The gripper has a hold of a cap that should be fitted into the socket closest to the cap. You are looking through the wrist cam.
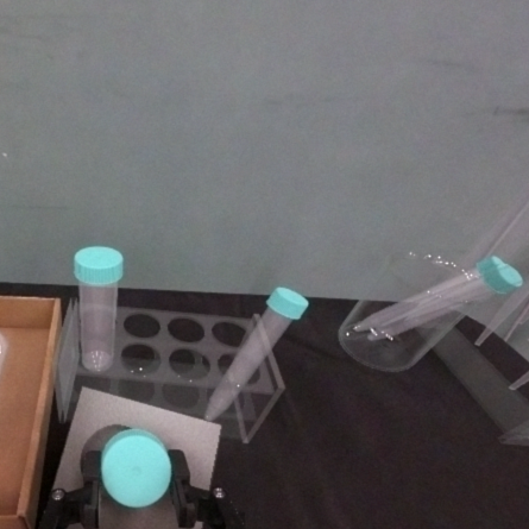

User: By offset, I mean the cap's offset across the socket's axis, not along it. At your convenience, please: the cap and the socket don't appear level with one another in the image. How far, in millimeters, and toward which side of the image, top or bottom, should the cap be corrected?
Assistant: Toward the bottom, 1 mm
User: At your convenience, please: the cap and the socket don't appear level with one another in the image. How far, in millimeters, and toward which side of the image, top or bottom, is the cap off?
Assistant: Toward the top, 1 mm
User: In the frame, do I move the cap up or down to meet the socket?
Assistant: down
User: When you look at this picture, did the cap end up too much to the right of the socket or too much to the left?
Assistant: right
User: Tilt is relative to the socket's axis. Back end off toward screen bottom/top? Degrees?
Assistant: Toward screen bottom, 7°
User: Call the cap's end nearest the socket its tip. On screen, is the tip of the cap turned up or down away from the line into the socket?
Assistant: up
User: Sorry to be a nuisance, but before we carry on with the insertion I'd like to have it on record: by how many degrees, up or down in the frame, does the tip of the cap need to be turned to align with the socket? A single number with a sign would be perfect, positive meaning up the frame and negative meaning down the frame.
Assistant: -7°
